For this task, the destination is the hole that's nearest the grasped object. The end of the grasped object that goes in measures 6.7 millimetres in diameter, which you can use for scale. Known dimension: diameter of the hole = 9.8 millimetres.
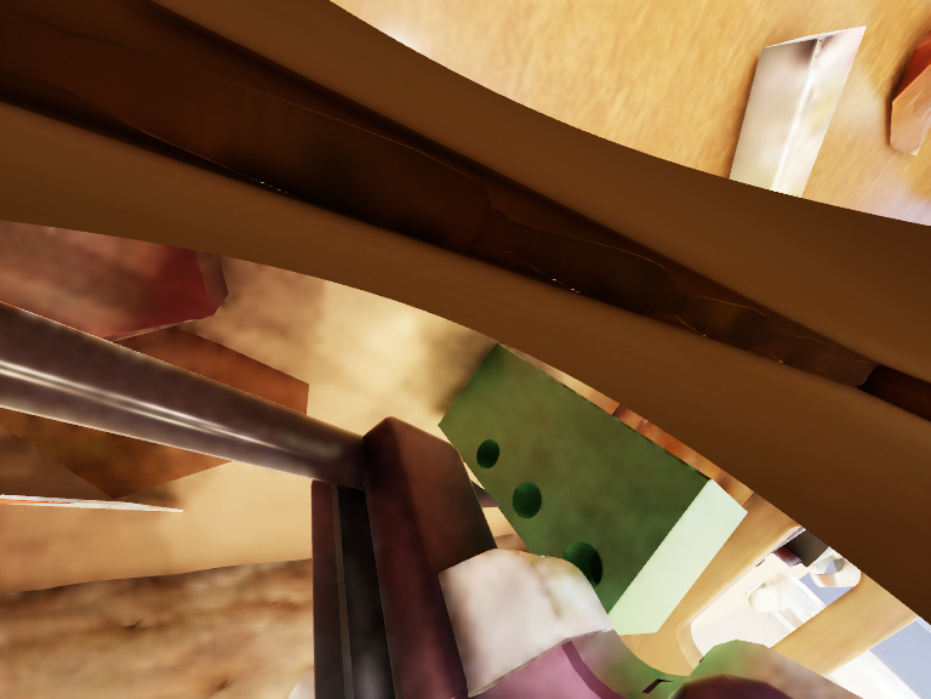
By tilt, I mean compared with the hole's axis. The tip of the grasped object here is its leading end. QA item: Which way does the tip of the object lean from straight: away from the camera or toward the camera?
The tip leans 7° away from the camera.
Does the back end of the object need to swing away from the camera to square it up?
Yes
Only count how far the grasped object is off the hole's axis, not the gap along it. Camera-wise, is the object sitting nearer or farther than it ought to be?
farther
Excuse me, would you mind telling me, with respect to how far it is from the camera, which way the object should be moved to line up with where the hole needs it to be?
Nearer the camera
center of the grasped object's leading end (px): x=496, y=503
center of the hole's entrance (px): x=526, y=499
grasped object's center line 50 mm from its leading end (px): x=345, y=457
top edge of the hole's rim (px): x=530, y=481
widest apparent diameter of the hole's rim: 38 px
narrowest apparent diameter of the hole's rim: 29 px
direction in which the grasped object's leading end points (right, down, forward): [0.58, 0.46, 0.68]
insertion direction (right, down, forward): [0.67, 0.45, 0.59]
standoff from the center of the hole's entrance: 9.0 mm
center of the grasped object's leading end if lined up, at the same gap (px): x=507, y=492
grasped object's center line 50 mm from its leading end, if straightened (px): x=328, y=450
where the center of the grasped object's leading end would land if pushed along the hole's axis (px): x=516, y=509
